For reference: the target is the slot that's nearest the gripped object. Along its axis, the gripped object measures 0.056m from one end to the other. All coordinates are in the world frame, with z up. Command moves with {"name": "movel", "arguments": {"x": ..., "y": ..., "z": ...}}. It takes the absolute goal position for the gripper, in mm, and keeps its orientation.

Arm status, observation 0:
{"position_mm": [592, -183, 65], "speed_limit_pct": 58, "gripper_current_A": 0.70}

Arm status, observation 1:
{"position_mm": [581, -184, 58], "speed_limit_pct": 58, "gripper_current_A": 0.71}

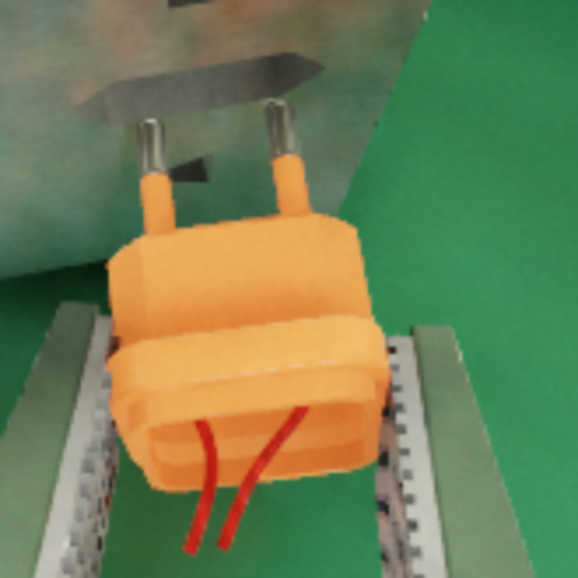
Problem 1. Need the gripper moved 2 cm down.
{"name": "movel", "arguments": {"x": 581, "y": -184, "z": 38}}
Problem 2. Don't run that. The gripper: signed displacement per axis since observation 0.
[-11, -1, -7]
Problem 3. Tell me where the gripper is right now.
[581, -184, 58]
